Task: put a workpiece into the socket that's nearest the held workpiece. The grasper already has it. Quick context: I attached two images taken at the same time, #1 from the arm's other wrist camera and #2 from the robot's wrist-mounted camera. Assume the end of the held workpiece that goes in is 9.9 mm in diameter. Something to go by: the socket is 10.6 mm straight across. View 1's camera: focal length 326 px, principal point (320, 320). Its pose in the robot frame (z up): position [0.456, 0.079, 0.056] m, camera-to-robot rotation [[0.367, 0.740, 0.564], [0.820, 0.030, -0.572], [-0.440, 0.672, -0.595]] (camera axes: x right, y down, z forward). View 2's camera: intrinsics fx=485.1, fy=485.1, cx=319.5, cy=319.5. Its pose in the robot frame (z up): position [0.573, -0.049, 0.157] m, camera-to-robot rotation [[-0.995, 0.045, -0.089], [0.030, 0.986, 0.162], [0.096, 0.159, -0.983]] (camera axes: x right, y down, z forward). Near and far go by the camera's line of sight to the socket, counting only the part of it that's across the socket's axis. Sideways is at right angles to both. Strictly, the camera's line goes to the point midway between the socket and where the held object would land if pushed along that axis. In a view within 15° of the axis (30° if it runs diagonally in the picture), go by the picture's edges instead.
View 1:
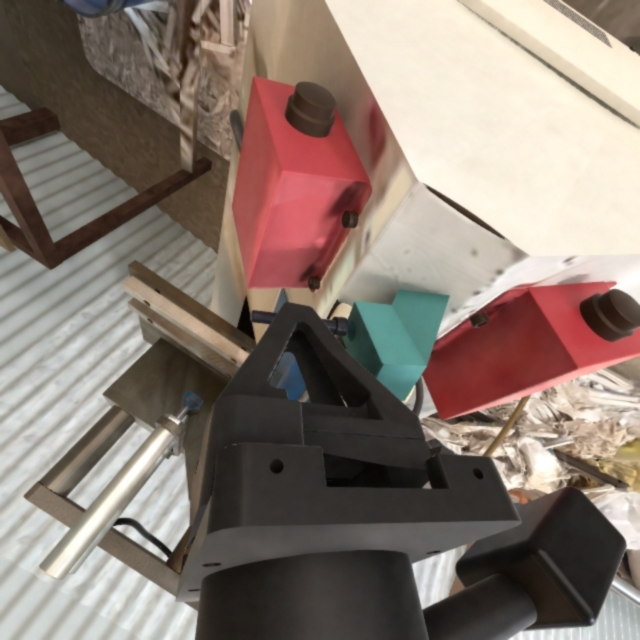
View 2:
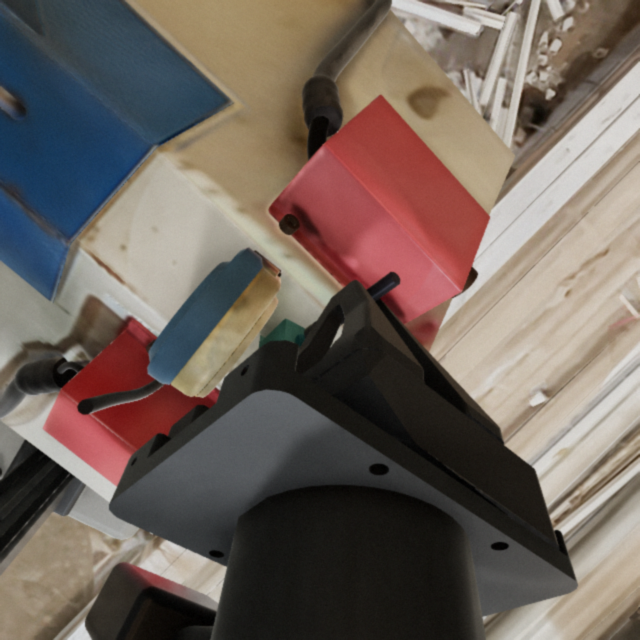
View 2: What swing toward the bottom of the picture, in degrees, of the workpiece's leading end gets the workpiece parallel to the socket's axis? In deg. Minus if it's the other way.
4.4

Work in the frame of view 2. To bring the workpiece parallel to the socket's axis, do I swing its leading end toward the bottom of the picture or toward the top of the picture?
down

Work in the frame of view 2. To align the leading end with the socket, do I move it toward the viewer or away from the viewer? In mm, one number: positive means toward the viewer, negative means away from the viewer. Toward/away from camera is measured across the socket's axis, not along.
2.1

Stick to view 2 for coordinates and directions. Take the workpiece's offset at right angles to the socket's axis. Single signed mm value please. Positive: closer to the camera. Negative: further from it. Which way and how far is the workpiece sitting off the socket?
-2.1
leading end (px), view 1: (344, 327)
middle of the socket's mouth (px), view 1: (351, 331)
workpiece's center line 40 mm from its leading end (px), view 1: (268, 318)
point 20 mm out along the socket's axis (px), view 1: (314, 328)
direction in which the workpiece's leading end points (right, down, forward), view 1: [0.93, 0.12, 0.36]
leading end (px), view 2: (312, 337)
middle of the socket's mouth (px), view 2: (305, 344)
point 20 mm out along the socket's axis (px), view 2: (334, 319)
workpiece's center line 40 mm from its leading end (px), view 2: (380, 288)
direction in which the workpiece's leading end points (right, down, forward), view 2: [-0.66, 0.49, 0.57]
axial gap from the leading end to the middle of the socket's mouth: 3.7 mm
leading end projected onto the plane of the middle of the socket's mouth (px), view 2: (307, 342)
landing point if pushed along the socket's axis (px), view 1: (351, 327)

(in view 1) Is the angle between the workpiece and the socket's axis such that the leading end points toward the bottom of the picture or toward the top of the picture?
down

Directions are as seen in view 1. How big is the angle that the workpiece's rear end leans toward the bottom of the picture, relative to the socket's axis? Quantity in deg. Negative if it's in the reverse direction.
-1.6

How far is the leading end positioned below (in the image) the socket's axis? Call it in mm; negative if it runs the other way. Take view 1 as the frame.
-1.9

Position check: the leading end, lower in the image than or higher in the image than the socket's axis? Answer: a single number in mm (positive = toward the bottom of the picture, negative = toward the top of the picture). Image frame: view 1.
-1.9

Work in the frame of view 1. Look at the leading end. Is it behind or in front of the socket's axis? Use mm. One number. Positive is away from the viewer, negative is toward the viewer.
0.9

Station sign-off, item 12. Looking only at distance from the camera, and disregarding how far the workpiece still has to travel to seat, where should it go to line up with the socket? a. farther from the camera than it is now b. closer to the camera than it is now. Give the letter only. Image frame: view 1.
b
